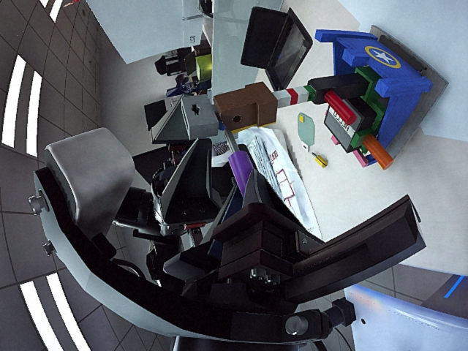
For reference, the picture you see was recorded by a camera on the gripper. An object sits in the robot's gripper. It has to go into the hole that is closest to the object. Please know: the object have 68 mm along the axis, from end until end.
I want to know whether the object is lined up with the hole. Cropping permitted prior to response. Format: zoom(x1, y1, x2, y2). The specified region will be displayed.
zoom(170, 90, 270, 190)
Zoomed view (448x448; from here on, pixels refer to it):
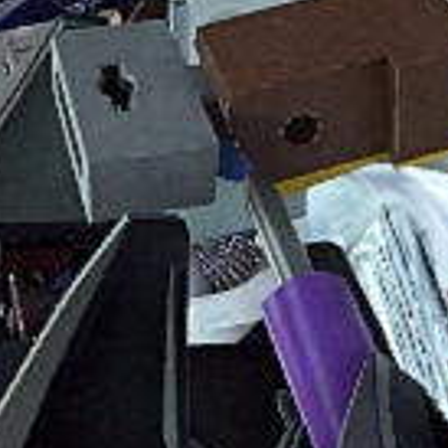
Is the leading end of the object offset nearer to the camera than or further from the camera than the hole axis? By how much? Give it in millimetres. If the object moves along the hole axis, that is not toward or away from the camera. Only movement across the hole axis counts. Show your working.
Leading end at (252, 176), hole at (301, 132)
Gap along the axis ≈ 4.3 mm
Pushed straight in, it lands at (246, 161)
Its miss has a component of 2.5 px further from the camera
Scale that way ≈ 3.59 px/mm
Offset = 2.5 / 3.59 = 0.7 mm
Final answer: Further, 0.7 mm
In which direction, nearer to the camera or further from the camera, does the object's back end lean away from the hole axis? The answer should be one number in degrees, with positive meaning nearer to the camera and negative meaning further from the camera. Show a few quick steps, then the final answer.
Leading end at (252, 176)
50 mm back along its center line: (343, 393)
If it were straight, that would be at (344, 381)
The difference has a component of 11.1 px further from the camera
At about 3.07 px/mm, that's 11.1 / 3.07 = 3.6 mm
Its back end leans asin(3.6 / 50) = 4° that way, so its leading end points nearer to the camera
Final answer: -4
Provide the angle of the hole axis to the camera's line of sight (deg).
45°
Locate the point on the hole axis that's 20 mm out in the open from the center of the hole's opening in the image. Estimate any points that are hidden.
(338, 201)
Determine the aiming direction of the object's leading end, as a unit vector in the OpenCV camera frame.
[-0.32, -0.83, 0.46]
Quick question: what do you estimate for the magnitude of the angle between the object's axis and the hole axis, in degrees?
4°
